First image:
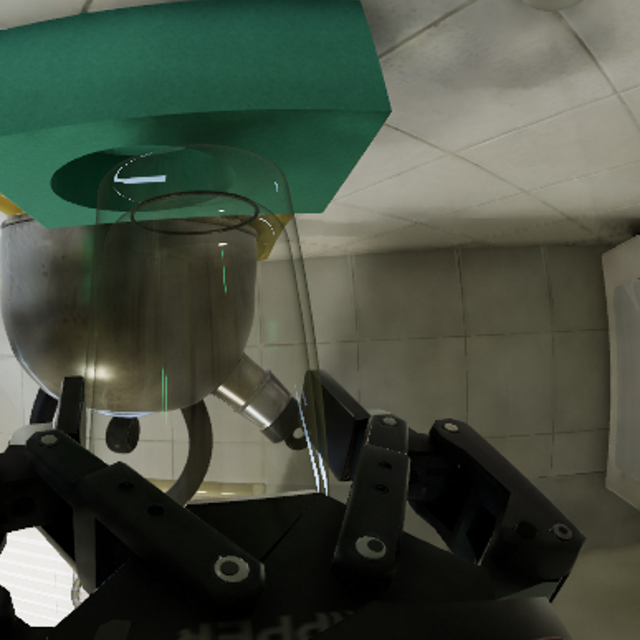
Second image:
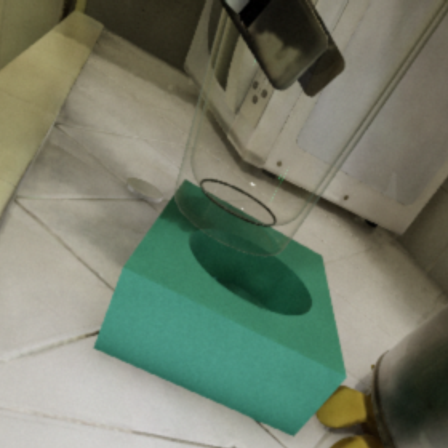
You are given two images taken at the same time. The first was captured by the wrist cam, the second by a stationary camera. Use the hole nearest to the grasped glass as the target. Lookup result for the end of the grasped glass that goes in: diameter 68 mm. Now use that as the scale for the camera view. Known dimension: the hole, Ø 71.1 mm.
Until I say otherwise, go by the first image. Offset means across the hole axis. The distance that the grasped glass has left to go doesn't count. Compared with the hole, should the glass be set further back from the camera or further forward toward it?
Further back
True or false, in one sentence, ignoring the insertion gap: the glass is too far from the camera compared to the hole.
False, it is not too far from the camera.
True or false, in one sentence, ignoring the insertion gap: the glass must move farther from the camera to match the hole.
True, it must move farther from the camera.
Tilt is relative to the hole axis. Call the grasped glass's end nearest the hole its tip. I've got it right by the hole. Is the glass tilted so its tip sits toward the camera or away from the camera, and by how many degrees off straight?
Tip away from the camera, 2°
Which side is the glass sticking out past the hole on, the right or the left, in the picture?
right
